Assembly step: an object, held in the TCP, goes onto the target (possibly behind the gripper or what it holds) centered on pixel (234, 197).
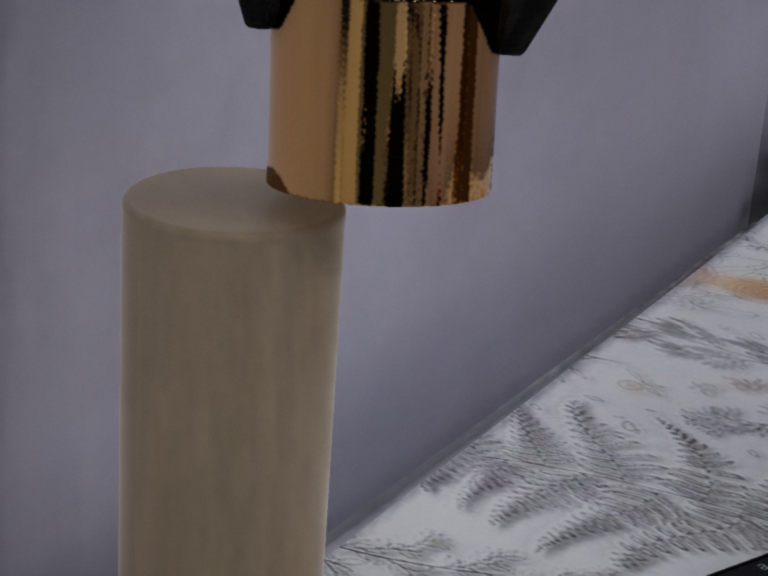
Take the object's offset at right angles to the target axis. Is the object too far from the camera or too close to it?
Too close to the camera, by 3.4 mm.

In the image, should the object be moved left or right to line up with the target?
Left

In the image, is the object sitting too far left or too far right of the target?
Right

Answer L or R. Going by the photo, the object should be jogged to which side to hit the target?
L

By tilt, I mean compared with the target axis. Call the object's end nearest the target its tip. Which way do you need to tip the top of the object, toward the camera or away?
toward
